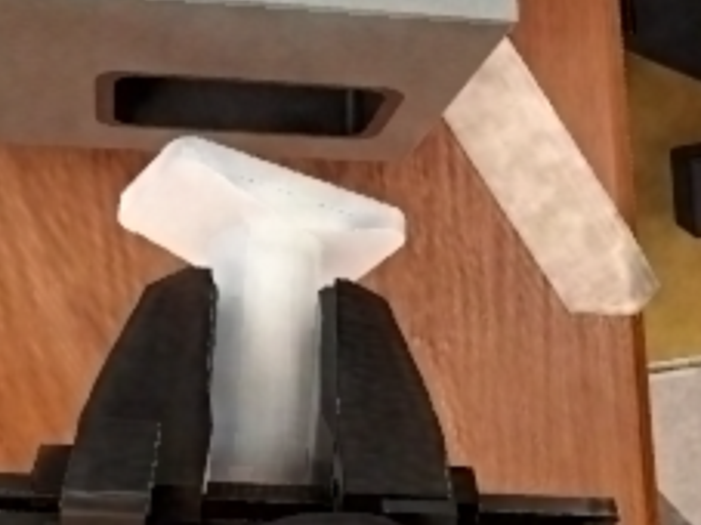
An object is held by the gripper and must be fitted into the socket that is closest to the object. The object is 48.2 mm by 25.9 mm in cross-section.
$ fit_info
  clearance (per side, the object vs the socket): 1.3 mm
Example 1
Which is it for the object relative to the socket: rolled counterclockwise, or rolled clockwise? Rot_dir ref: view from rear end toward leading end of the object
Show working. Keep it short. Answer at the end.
Across its leading end, its midline runs from (145, 165) to (374, 242)
Matched to the socket, that would run from (131, 193) to (394, 217)
So it's rolled about 23° clockwise
Answer: Clockwise
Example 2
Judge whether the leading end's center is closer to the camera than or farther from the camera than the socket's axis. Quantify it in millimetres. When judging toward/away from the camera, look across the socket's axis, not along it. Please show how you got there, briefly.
Leading end at (265, 205), socket at (247, 108)
Gap along the axis ≈ 21.1 mm
Pushed straight in, it lands at (269, 96)
Its miss has a component of 12.2 px closer to the camera
Scale that way ≈ 1.73 px/mm
Offset = 12.2 / 1.73 = 7.1 mm
Answer: 7.1 mm closer
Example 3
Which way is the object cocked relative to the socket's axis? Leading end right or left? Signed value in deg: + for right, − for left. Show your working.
Leading end at (265, 205)
30 mm back along its center line: (258, 362)
If it were straight, that would be at (260, 378)
The difference has a component of 3.4 px left
At about 5.99 px/mm, that's 3.4 / 5.99 = 0.6 mm
Its rear end leans asin(0.6 / 30) = 1° that way, so its leading end points right
Answer: 1
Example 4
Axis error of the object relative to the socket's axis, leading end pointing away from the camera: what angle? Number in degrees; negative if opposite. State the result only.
18
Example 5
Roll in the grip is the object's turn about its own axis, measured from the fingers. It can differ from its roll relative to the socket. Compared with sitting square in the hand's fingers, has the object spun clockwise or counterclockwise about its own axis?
Clockwise
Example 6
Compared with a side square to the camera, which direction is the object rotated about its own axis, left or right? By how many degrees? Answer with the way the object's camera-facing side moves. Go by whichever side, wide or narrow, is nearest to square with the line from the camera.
29° right
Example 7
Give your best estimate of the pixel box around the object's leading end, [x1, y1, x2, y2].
[113, 128, 414, 271]
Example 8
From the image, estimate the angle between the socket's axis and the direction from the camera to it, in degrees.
71
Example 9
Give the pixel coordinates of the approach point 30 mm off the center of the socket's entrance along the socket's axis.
(240, 263)
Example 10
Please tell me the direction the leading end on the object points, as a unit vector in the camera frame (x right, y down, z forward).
[-0.03, -0.73, 0.68]
